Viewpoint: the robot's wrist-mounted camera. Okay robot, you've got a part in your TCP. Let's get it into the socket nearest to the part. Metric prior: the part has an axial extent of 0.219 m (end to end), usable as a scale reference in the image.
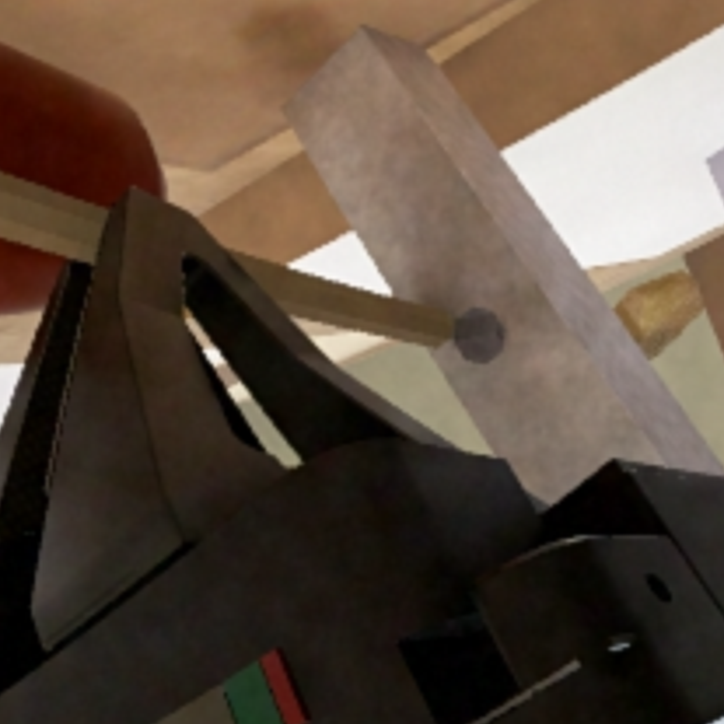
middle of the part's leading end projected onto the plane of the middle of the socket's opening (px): (439, 328)
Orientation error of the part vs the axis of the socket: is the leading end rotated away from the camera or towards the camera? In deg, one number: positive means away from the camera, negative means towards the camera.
-1
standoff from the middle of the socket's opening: 1.9 mm
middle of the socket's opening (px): (478, 335)
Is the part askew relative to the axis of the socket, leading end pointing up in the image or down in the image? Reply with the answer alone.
down
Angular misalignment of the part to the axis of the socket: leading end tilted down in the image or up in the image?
down
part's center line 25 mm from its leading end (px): (368, 312)
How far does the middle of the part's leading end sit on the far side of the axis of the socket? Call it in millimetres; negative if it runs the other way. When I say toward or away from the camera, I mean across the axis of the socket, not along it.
9.4
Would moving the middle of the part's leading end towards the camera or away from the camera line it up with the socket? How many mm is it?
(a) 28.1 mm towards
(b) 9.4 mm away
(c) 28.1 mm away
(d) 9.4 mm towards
d
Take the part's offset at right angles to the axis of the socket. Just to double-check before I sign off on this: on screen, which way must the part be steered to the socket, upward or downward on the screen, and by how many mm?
Downward, 3.4 mm
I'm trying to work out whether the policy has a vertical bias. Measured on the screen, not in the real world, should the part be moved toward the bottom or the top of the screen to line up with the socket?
Bottom
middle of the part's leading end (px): (435, 328)
